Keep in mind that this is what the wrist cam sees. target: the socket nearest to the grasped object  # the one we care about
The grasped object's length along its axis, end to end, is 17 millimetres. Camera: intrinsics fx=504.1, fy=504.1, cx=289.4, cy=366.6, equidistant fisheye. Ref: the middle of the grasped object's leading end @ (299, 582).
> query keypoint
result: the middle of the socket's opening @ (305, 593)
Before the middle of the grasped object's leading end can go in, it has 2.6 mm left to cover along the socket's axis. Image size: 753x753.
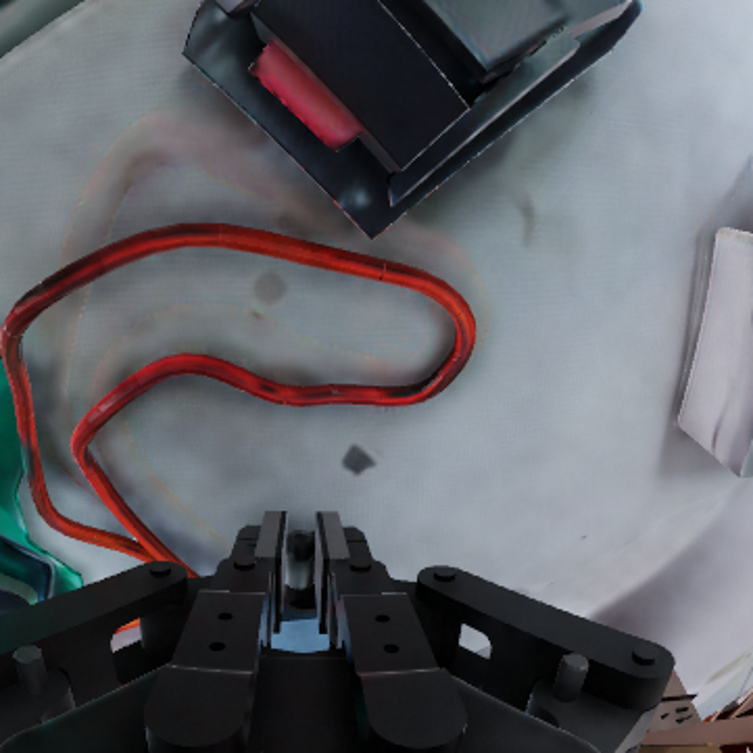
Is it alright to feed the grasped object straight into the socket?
No. Swing the grasped object's back end 9° toward the camera, pivoting on its leading end. Shift the grasped object 2.1 mm right and 2.4 mm toward the camera. Then guide it straight in.
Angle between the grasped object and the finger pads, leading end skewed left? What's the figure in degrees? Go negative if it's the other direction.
0
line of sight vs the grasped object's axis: 52°
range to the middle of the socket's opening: 16.7 cm
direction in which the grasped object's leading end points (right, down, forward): [-0.02, 0.97, 0.23]
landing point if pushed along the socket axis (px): (299, 587)
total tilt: 9°
